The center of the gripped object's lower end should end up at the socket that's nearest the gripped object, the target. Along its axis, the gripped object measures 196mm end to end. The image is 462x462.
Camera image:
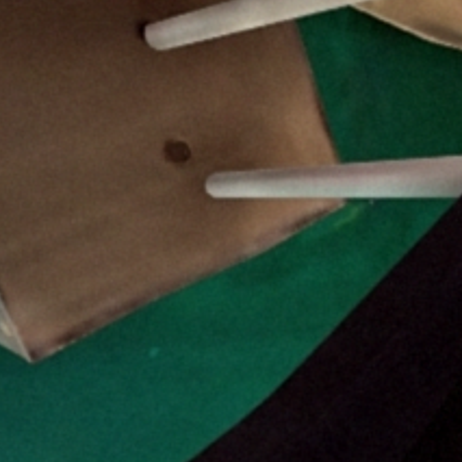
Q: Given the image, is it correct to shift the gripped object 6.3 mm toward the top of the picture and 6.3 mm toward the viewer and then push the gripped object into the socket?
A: Not yet. Swing the gripped object's back end 2° toward the bottom of the picture and 5° away from the viewer, pivoting on its leading end. Then make that move, and push it straight in.
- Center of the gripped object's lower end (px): (216,185)
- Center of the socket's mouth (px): (179,152)
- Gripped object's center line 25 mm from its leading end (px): (268,183)
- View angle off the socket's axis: 22°
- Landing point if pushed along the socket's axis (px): (209,184)
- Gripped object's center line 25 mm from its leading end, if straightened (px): (280,189)
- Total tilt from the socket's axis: 6°
